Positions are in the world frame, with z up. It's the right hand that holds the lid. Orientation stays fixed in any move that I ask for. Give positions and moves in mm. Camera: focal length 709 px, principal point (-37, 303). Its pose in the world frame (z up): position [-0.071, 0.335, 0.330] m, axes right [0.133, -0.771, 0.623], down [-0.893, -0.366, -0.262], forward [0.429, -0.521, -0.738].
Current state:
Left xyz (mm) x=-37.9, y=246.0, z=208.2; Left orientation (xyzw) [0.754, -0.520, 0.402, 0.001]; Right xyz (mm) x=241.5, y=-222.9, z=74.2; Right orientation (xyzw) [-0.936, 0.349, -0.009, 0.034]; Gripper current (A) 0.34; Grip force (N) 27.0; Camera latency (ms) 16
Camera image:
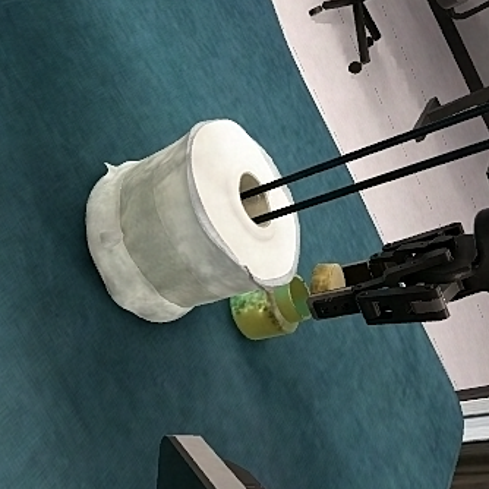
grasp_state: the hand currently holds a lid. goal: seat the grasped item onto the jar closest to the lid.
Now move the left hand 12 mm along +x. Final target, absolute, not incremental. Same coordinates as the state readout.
x=-25.9, y=246.0, z=208.2
